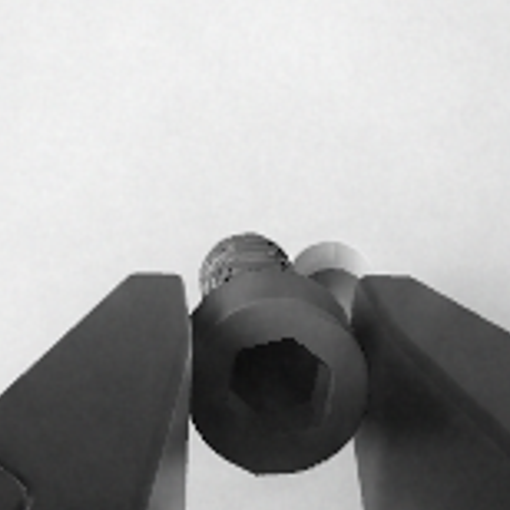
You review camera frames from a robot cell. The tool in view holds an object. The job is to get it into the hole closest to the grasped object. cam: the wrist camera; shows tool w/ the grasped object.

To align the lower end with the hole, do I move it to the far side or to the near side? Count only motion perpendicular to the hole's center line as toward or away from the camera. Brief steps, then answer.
Lower end at (245, 276), hole at (330, 282)
Gap along the axis ≈ 24.8 mm
Pushed straight in, it lands at (265, 348)
Its miss has a component of 53.4 px to the near side
Scale that way ≈ 9.38 px/mm
Offset = 53.4 / 9.38 = 5.7 mm
Answer: Far side

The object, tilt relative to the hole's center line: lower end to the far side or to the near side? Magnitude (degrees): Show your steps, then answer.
Lower end at (245, 276)
20 mm back along its center line: (267, 351)
If it were straight, that would be at (223, 198)
The difference has a component of 144.0 px to the near side
At about 12.8 px/mm, that's 144.0 / 12.8 = 11.2 mm
Its upper end leans asin(11.2 / 20) = 34° that way, so its lower end points to the far side
Answer: 34° to the far side

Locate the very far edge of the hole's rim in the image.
(322, 242)

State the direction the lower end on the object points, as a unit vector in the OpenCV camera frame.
[-0.03, -0.14, 0.99]
